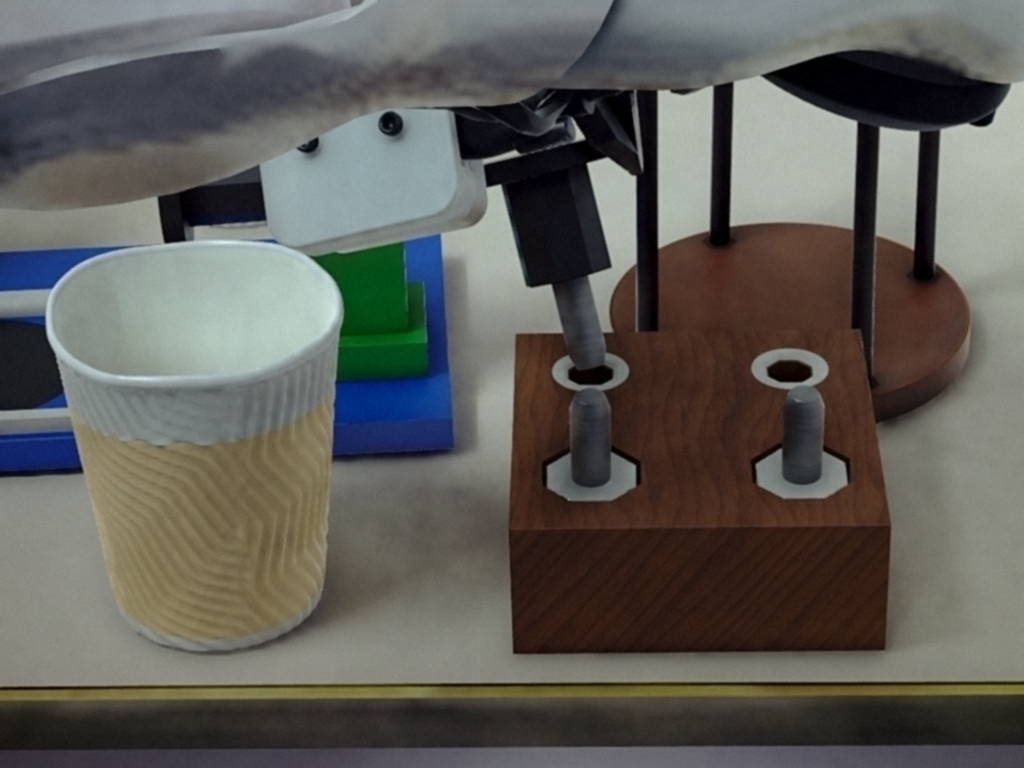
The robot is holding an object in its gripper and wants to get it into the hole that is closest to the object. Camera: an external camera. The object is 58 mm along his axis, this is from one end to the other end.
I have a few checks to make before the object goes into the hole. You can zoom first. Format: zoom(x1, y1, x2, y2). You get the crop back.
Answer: zoom(490, 190, 720, 420)
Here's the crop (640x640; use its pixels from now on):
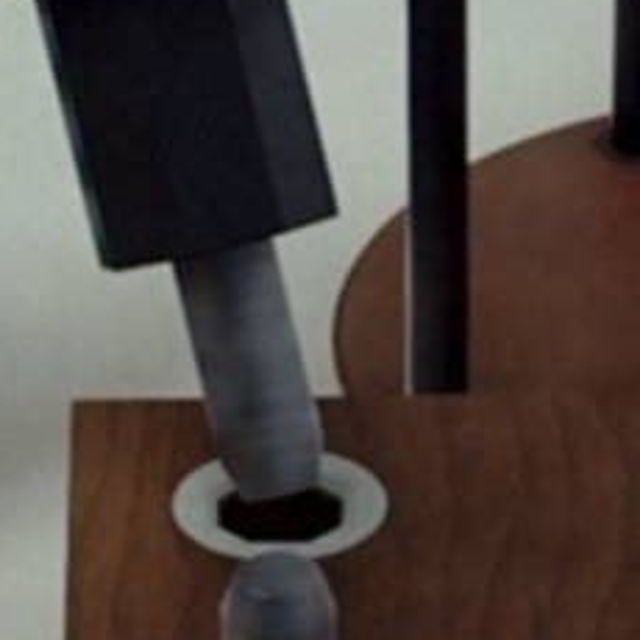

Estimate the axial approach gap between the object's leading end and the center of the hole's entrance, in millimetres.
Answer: 2

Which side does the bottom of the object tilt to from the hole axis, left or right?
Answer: right

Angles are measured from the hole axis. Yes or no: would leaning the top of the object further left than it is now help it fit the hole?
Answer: no

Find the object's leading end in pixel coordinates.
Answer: (281, 492)

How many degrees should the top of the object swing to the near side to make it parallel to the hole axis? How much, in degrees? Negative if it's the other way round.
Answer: 26

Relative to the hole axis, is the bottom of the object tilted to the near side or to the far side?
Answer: near side

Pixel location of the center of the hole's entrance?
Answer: (280, 504)

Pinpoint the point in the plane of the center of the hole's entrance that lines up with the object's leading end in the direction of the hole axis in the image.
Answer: (281, 514)

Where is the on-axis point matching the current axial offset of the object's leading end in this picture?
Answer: (279, 482)

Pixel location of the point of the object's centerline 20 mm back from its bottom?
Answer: (230, 285)

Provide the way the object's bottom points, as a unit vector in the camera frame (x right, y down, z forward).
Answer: [0.24, 0.97, 0.09]

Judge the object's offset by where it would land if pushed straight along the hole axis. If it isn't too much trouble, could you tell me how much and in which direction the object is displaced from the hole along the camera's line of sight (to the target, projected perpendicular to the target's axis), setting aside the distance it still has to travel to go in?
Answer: 2 mm toward the camera

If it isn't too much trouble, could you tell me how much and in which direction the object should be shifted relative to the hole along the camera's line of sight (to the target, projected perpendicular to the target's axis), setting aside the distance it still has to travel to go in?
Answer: 2 mm away from the camera

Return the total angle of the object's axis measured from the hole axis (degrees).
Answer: 29
